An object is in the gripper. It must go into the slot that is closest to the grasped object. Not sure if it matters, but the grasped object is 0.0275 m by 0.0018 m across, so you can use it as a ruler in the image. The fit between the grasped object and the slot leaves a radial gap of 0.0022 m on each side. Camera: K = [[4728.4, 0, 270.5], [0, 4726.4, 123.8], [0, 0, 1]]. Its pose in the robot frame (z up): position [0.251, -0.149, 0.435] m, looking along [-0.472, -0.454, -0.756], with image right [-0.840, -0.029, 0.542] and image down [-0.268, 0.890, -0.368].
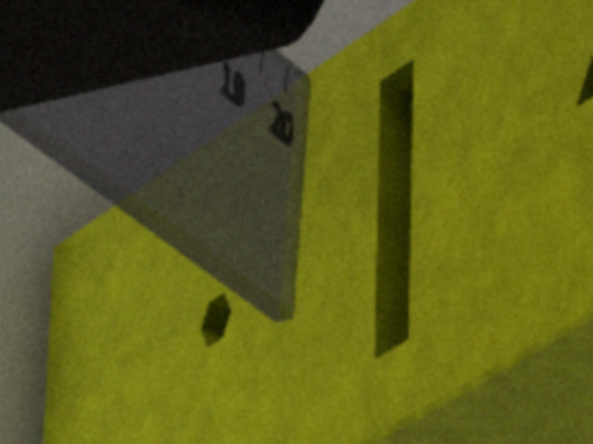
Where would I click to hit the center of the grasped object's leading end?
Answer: [295, 199]
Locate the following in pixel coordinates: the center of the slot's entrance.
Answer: [394, 207]
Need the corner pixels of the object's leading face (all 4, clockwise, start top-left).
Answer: [296, 80], [311, 77], [293, 322], [278, 324]
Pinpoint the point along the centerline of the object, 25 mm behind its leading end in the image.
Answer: [170, 103]
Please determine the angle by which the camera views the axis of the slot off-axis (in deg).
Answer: 60.1°
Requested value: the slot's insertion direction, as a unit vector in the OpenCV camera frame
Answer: [0.84, 0.27, 0.47]
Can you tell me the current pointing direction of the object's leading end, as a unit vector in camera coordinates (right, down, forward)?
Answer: [0.49, 0.39, 0.78]
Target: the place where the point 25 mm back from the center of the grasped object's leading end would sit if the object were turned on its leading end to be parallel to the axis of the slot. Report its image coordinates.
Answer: [86, 134]
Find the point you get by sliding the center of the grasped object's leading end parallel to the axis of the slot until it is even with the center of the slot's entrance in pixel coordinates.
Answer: [369, 222]
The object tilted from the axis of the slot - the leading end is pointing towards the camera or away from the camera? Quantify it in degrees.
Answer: Away, 24.7°
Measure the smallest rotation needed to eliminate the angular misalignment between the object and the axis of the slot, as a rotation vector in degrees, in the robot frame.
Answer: [0, 28, -1]
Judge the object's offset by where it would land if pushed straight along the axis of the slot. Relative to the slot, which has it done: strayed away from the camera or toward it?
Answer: away
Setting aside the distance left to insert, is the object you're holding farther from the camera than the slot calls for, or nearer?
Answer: Farther
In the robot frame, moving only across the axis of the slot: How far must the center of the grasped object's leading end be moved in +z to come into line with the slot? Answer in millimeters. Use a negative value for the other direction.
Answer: +5
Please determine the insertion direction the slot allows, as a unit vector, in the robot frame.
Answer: [-1.00, 0.00, 0.00]
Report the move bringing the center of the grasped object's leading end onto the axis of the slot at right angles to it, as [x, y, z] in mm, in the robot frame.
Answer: [0.0, 0.1, 4.6]
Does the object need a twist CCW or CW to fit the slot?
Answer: It needs a 3.4° twist CCW.
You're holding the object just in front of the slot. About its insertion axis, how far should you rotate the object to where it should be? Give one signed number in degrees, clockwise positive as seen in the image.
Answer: -3.4°
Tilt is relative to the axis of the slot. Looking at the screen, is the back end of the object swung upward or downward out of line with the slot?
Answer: upward
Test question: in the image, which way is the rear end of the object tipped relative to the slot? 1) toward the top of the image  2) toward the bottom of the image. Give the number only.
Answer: 1
